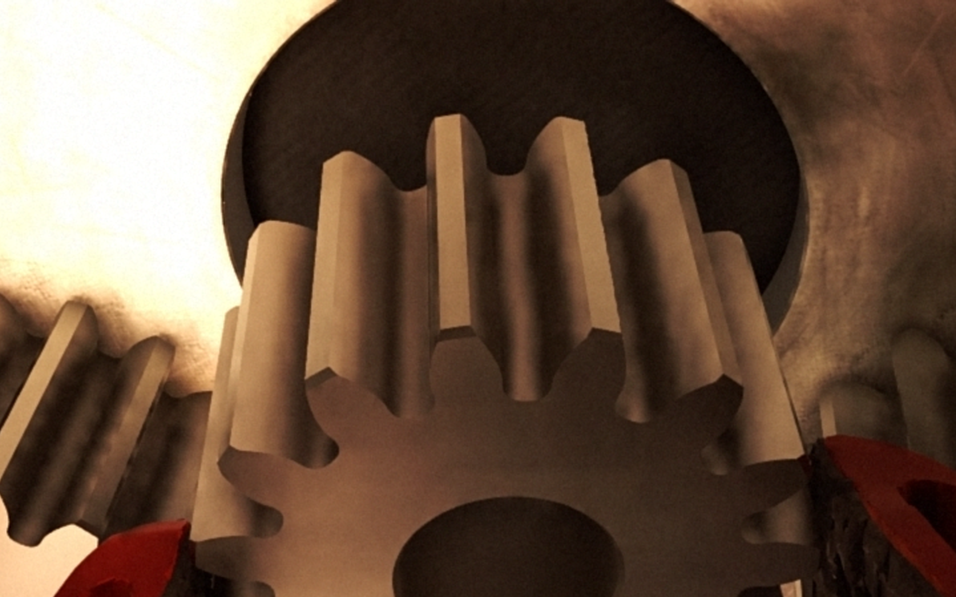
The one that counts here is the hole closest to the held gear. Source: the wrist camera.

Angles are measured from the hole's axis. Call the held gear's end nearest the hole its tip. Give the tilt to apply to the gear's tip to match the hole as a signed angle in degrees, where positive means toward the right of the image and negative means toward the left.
+7.5°

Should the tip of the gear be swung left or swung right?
It should be swung right.

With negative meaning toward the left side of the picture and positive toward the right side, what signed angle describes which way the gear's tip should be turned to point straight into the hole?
+7.5°
